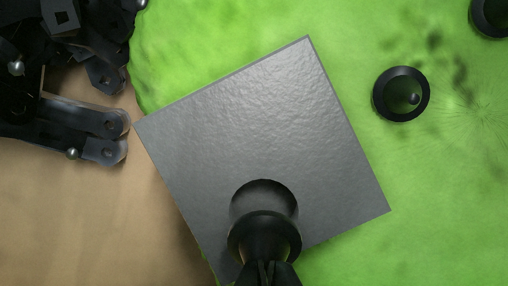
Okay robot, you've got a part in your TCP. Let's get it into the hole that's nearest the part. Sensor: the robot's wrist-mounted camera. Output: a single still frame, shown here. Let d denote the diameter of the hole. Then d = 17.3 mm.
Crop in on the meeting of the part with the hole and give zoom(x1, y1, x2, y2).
zoom(190, 116, 360, 286)
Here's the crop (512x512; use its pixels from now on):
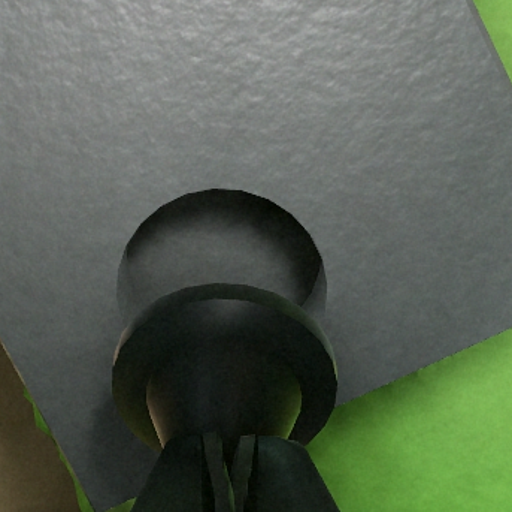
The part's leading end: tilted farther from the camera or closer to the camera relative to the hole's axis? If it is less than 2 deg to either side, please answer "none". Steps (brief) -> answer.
If it were straight, the part would be seen about 22° from end-on
It's seen about 41° from end-on
Its back end leans 41 - 22 = 19° farther from the camera, so its leading end points closer to the camera
=> closer
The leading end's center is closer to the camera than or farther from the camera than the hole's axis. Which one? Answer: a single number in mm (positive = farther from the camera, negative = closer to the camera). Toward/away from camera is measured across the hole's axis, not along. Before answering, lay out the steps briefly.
Leading end at (224, 361), hole at (221, 290)
Gap along the axis ≈ 16.9 mm
Pushed straight in, it lands at (228, 282)
Its miss has a component of 8.7 px closer to the camera
Scale that way ≈ 11.56 px/mm
Offset = 8.7 / 11.56 = 0.8 mm
=> -0.8
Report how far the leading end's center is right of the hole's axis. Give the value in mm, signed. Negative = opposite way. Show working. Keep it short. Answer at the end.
Leading end at (224, 361), hole at (221, 290)
Gap along the axis ≈ 16.9 mm
Pushed straight in, it lands at (228, 282)
Its miss has a component of 6.7 px right
Scale that way ≈ 12.13 px/mm
Offset = 6.7 / 12.13 = 0.6 mm
=> 0.6
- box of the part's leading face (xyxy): [115, 273, 335, 443]
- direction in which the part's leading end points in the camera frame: [0.04, -0.51, 0.86]
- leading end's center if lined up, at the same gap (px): (216, 371)
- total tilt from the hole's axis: 19 deg
